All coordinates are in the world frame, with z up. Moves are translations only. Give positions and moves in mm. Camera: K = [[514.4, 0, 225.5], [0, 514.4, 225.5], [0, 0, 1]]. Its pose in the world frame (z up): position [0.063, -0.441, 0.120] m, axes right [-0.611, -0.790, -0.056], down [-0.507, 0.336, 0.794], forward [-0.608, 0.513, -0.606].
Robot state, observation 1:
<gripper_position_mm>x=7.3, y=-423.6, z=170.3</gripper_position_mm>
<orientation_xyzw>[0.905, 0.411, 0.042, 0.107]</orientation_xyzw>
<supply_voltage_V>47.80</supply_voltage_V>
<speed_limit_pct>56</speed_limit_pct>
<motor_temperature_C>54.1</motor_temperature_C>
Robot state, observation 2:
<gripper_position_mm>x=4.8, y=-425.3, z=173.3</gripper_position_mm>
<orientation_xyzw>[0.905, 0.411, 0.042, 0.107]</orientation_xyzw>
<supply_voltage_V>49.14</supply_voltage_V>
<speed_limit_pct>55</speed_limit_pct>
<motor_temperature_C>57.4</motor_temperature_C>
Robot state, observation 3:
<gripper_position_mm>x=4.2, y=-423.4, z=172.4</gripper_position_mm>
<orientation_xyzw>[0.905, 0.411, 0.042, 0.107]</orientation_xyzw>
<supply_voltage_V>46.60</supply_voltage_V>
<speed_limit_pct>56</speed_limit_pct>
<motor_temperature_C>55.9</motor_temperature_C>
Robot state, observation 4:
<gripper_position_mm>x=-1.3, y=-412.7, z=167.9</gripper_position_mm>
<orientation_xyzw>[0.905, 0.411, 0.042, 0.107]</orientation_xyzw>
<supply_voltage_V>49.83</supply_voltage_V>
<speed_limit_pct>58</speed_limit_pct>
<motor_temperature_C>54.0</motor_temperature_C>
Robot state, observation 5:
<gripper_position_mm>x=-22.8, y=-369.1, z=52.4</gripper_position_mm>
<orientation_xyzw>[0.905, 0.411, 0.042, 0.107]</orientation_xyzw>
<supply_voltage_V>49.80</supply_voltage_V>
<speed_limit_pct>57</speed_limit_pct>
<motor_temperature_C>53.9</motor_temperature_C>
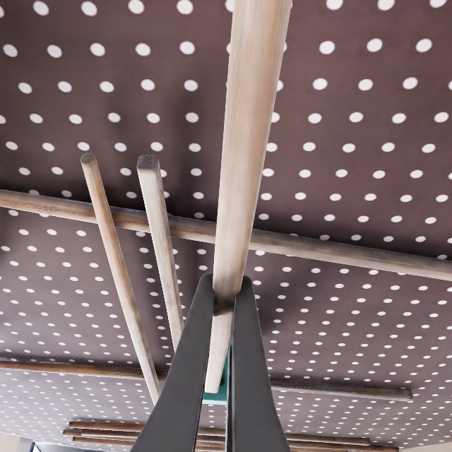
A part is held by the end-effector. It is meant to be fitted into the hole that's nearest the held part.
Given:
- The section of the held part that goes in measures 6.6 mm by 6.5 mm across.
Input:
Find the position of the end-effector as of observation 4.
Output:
x=-1.3, y=-412.7, z=167.9
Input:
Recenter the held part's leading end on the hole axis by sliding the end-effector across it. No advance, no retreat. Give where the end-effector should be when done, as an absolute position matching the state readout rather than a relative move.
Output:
x=-22.3, y=-370.7, z=47.0
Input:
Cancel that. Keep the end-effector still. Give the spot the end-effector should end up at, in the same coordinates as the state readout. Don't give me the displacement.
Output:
x=-22.8, y=-369.1, z=52.4
